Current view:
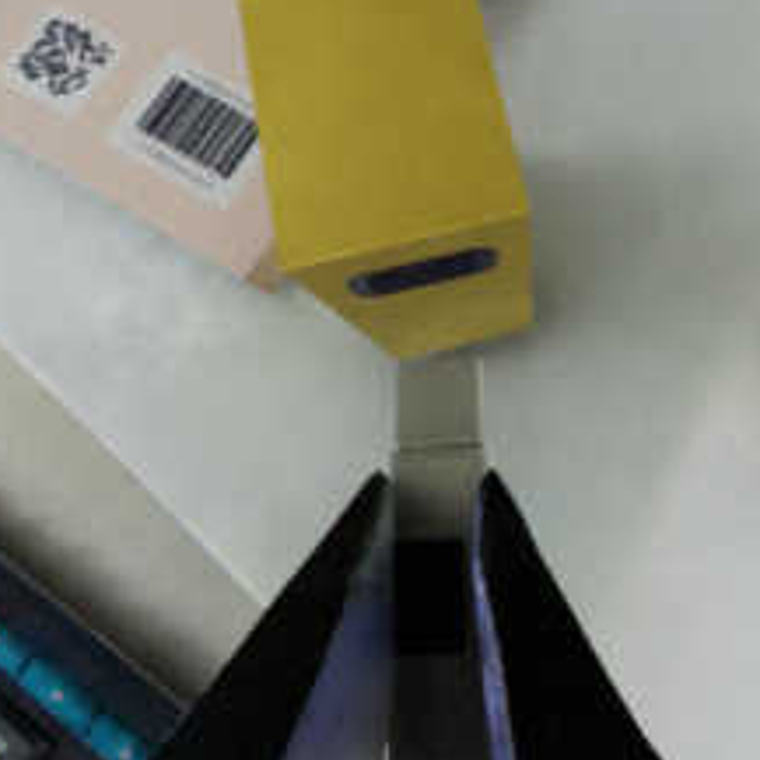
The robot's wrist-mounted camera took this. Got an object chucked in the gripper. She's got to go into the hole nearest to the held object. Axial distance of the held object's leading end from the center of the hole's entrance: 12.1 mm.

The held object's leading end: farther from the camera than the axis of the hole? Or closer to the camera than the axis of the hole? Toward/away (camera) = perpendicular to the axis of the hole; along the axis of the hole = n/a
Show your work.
Leading end at (440, 361), hole at (425, 273)
Gap along the axis ≈ 12.1 mm
Pushed straight in, it lands at (423, 283)
Its miss has a component of 9.0 px farther from the camera
Scale that way ≈ 1.75 px/mm
Offset = 9.0 / 1.75 = 5.1 mm
So: farther
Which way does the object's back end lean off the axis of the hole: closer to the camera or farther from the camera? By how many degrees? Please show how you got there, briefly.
If it were straight, the object would be seen about 81° from end-on
It's seen about 80° from end-on
Its back end leans 81 - 80 = 1° closer to the camera, so its leading end points farther from the camera
So: 1 deg closer
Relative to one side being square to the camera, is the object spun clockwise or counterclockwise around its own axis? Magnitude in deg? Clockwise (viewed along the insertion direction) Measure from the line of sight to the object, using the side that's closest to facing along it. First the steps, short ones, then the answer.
Across its leading end, its midline runs from (400, 364) to (480, 358)
Square to the camera, that would run from (398, 362) to (480, 360)
So it's rolled about 14° counterclockwise
So: 14 deg counterclockwise
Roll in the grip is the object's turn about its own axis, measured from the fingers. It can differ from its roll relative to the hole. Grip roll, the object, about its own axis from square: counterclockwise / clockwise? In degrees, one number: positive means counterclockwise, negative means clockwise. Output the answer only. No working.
8
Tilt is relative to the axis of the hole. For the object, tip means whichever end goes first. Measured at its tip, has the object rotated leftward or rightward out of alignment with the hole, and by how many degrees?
Rightward, 11°
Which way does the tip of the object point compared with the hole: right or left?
Right
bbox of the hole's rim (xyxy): [348, 246, 493, 298]
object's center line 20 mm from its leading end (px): (441, 505)
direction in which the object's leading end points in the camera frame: [-0.04, -0.94, 0.33]
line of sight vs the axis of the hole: 75 deg
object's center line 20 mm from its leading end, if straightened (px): (469, 501)
